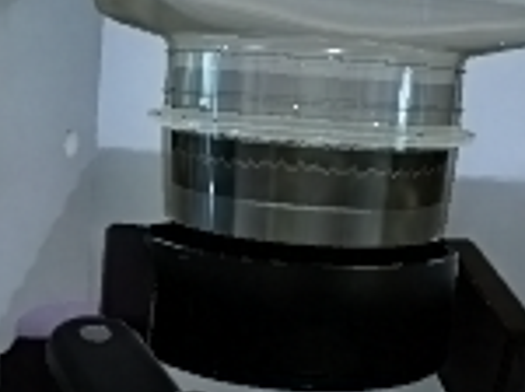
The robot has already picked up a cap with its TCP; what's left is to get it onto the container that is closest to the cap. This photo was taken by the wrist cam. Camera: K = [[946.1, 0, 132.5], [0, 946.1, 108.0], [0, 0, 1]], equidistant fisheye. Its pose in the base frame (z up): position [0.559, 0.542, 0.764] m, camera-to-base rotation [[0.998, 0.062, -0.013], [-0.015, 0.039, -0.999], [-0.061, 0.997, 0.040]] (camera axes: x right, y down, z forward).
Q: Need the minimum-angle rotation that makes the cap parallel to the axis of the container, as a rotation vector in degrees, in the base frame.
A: [1, 0, 0]
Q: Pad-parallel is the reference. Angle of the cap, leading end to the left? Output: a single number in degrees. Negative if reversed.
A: 0
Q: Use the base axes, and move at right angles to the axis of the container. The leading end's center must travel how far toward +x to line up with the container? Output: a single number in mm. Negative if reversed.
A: 0.5
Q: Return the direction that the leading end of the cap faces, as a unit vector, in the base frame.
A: [0.00, -0.03, -1.00]
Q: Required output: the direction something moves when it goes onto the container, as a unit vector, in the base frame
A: [0.00, 0.00, -1.00]
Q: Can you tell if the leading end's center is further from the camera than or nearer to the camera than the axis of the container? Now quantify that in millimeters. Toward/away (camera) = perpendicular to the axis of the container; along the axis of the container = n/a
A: Hard to tell from this view: probably between 15.0 mm nearer and 2.0 mm further. A closer look or another angle would help.
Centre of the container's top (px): [304, 221]
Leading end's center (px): [299, 238]
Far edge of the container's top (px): [305, 203]
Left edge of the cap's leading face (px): [143, 226]
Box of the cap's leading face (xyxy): [142, 217, 458, 268]
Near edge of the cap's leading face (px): [297, 265]
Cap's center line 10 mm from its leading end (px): [295, 295]
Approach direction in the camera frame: [0.06, -1.00, -0.04]
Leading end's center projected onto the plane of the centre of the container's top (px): [301, 221]
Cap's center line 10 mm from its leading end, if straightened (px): [295, 295]
